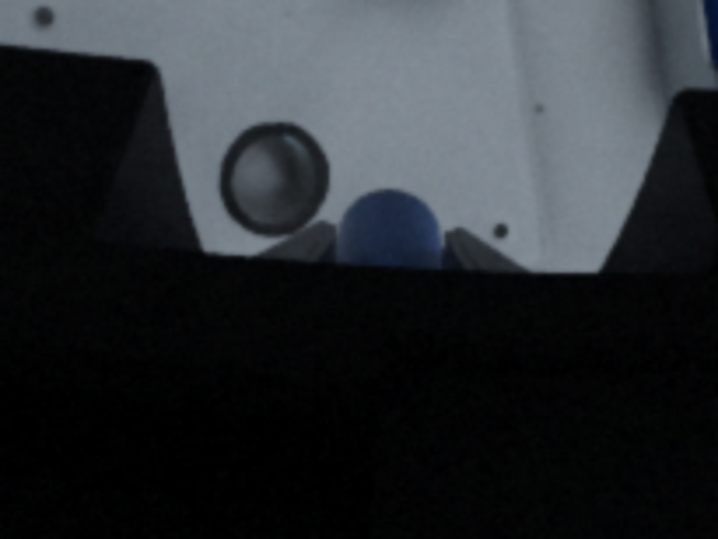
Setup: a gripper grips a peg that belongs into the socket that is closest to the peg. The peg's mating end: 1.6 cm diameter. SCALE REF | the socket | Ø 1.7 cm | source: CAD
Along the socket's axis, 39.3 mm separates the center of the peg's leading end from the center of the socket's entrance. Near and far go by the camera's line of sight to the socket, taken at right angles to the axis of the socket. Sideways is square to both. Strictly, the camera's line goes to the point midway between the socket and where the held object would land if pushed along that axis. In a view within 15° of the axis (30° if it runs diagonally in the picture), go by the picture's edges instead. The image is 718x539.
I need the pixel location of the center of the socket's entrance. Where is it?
(275, 180)
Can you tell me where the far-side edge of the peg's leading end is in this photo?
(433, 260)
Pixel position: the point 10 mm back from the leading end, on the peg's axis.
(388, 255)
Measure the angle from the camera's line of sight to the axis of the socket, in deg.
24°
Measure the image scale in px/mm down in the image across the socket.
5.3
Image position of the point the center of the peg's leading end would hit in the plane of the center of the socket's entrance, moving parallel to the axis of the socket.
(291, 194)
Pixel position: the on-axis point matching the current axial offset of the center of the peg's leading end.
(370, 220)
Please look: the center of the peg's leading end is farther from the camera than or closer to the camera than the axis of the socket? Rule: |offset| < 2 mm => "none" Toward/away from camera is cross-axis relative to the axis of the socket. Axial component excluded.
farther
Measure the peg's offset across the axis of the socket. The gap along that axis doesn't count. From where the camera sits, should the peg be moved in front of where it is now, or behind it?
in front
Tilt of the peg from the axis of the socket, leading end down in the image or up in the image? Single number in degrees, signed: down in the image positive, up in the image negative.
-16
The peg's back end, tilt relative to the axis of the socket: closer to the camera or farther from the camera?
closer
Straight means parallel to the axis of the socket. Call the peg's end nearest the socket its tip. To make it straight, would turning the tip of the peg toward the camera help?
Yes
